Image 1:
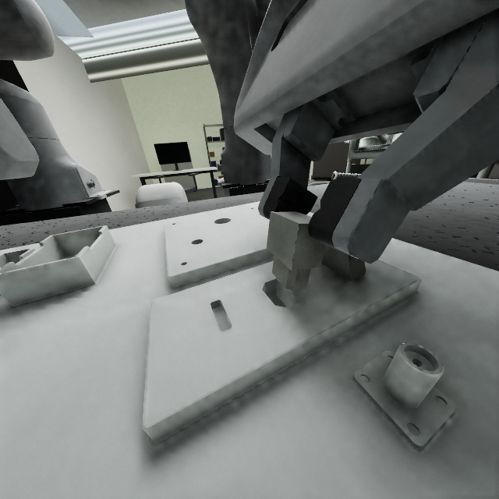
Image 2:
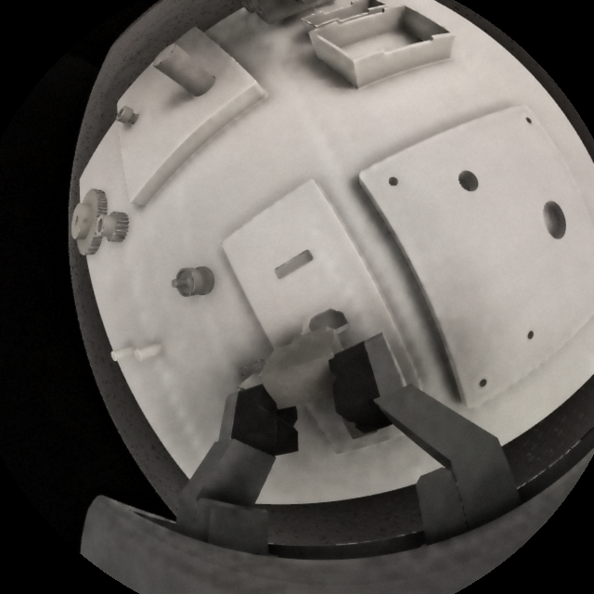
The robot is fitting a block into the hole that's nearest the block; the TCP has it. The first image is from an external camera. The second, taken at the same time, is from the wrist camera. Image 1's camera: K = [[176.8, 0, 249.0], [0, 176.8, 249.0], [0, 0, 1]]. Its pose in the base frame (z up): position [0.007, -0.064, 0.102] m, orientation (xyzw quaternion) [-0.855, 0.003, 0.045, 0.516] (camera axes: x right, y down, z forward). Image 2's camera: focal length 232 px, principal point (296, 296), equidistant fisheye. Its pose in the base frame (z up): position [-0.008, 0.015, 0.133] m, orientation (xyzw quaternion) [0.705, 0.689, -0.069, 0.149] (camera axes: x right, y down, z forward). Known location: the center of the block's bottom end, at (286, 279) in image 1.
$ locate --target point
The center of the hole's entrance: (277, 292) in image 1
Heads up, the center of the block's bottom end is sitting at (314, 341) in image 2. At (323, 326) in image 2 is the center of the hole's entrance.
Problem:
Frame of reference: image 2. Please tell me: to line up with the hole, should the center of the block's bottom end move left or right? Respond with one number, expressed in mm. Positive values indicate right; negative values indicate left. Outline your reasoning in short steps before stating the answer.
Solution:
Leading end at (314, 341), hole at (323, 326)
Gap along the axis ≈ 8.7 mm
Pushed straight in, it lands at (319, 335)
Its miss has a component of 3.5 px left
Scale that way ≈ 2.51 px/mm
Offset = 3.5 / 2.51 = 1.4 mm
Answer: 1.4
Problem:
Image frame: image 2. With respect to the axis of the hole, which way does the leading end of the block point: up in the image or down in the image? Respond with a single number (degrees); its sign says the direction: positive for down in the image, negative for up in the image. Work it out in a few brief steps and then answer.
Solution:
Leading end at (314, 341)
20 mm back along its center line: (306, 372)
If it were straight, that would be at (297, 362)
The difference has a component of 9.0 px down in the image
At about 3.2 px/mm, that's 9.0 / 3.2 = 2.8 mm
Its rear end leans asin(2.8 / 20) = 8° that way, so its leading end points up in the image
Answer: -8
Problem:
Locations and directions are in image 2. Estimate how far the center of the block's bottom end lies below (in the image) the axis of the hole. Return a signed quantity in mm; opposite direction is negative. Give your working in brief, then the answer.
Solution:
Leading end at (314, 341), hole at (323, 326)
Gap along the axis ≈ 8.7 mm
Pushed straight in, it lands at (319, 335)
Its miss has a component of 9.0 px down in the image
Scale that way ≈ 2.46 px/mm
Offset = 9.0 / 2.46 = 3.7 mm
Answer: 3.7
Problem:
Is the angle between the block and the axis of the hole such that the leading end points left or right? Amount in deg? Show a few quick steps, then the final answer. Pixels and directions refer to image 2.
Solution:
Leading end at (314, 341)
20 mm back along its center line: (306, 372)
If it were straight, that would be at (297, 362)
The difference has a component of 8.4 px right
At about 3.45 px/mm, that's 8.4 / 3.45 = 2.4 mm
Its rear end leans asin(2.4 / 20) = 7° that way, so its leading end points left
Answer: left, 7 degrees
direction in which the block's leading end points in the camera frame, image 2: [0.18, -0.26, 0.95]
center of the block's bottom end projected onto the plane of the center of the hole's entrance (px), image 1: (286, 294)
